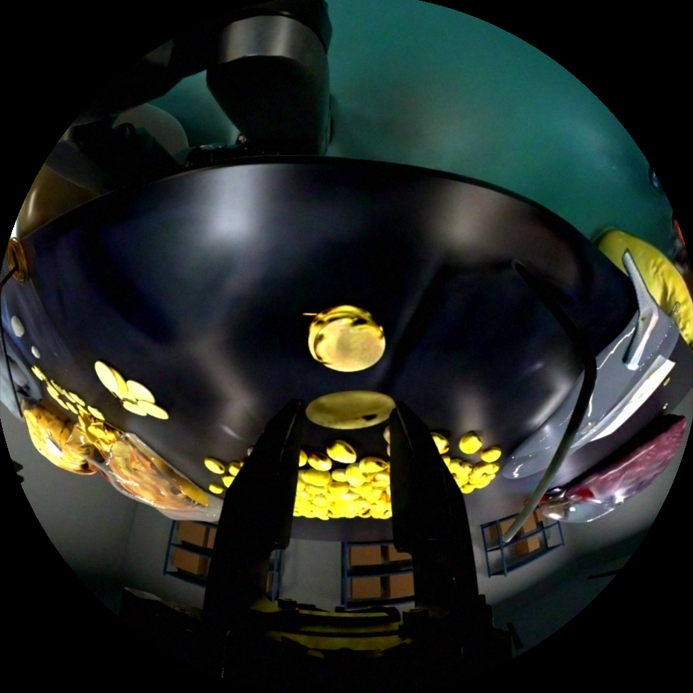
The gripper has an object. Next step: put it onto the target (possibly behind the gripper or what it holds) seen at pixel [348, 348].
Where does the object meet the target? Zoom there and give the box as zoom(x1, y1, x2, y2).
zoom(260, 290, 440, 470)
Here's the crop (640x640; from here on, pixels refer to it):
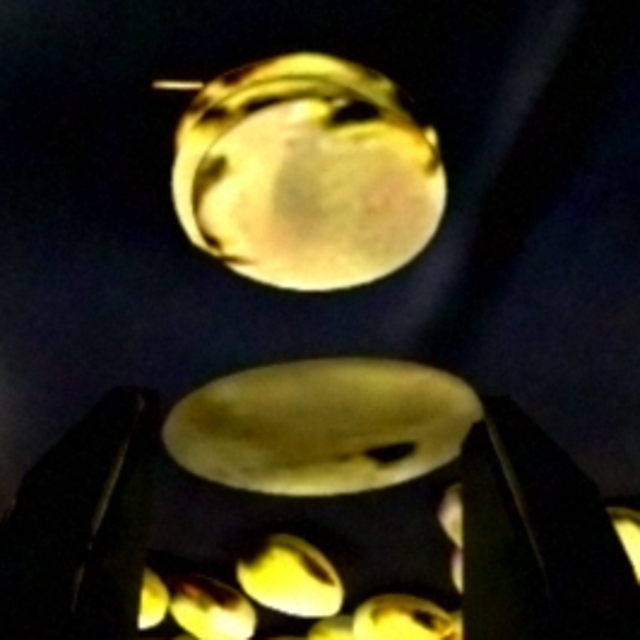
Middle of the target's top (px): [316, 207]
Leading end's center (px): [322, 419]
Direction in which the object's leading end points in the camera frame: [-0.06, -0.80, 0.60]
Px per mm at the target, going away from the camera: 5.7
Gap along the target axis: 33 mm
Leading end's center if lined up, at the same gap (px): [319, 421]
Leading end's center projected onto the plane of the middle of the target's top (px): [319, 205]

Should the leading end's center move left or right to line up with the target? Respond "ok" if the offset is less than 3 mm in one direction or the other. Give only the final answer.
ok

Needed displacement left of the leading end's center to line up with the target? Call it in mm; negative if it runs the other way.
0

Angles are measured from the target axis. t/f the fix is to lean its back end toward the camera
true

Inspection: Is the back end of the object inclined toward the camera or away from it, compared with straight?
The back end is inclined 12° away from the camera.
